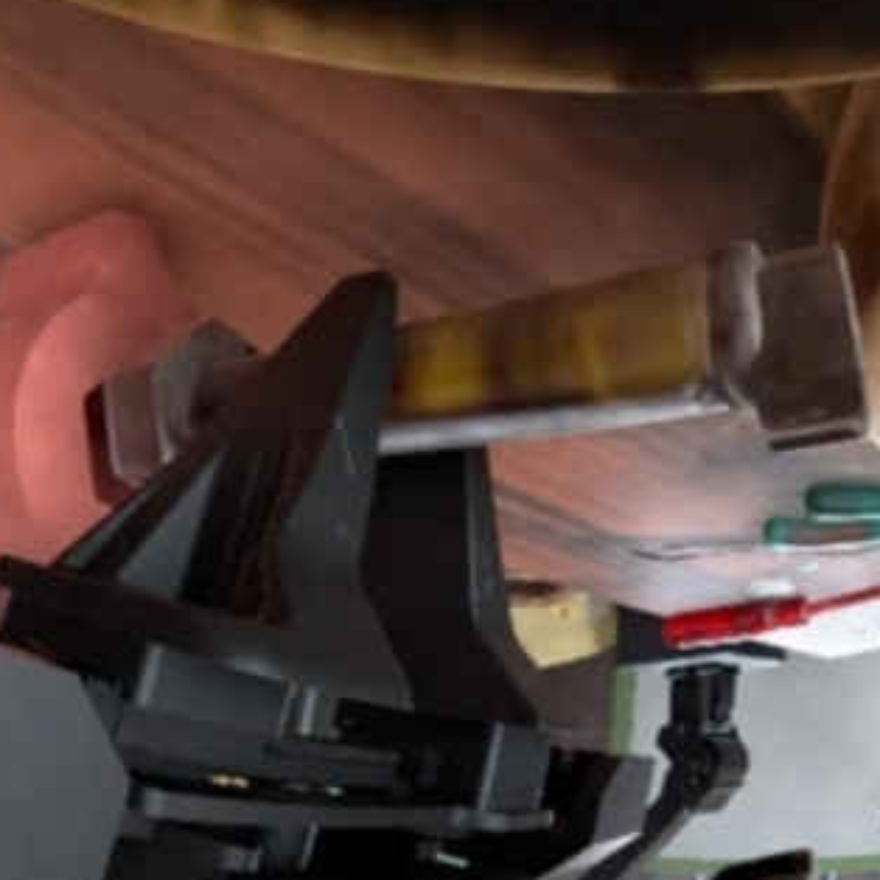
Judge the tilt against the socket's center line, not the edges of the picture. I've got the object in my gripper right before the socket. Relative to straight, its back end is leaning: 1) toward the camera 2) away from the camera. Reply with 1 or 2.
1
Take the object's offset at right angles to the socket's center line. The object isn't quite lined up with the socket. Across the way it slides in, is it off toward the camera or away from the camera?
away
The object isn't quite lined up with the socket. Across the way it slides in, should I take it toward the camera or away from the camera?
toward
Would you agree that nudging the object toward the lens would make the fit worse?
No
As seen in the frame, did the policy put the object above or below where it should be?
Above
